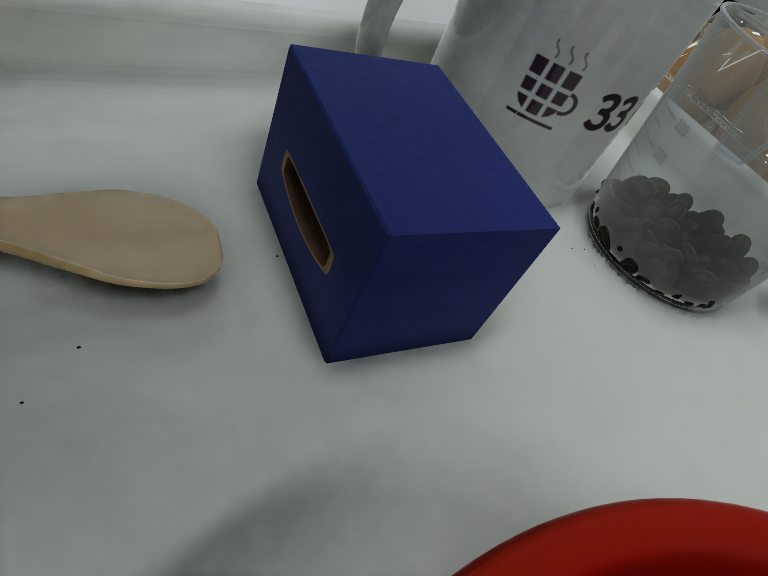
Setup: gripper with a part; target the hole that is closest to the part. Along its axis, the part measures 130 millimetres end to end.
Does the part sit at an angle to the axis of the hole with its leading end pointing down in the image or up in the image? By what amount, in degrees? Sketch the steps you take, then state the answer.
Leading end at (221, 248)
30 mm back along its center line: (89, 233)
If it were straight, that would be at (89, 255)
The difference has a component of 21.3 px up in the image
At about 4.43 px/mm, that's 21.3 / 4.43 = 4.8 mm
Its tail end leans asin(4.8 / 30) = 9° that way, so its leading end points down in the image
Answer: down, 9°
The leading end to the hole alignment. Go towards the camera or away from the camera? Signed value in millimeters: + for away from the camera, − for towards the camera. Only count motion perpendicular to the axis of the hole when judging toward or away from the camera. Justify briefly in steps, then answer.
Leading end at (221, 248), hole at (303, 213)
Gap along the axis ≈ 19.7 mm
Pushed straight in, it lands at (293, 245)
Its miss has a component of 11.5 px away from the camera
Scale that way ≈ 1.41 px/mm
Offset = 11.5 / 1.41 = 8.2 mm
Answer: -8.2
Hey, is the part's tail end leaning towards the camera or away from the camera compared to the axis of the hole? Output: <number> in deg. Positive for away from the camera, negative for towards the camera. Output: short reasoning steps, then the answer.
If it were straight, the part would be seen about 76° from end-on
It's seen about 74° from end-on
Its tail end leans 76 - 74 = 2° towards the camera, so its leading end points away from the camera
Answer: -2
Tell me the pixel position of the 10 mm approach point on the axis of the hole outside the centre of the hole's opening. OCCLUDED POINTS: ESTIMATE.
(266, 213)
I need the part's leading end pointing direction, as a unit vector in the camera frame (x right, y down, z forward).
[0.84, 0.07, 0.54]
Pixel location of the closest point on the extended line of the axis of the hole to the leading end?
(227, 214)
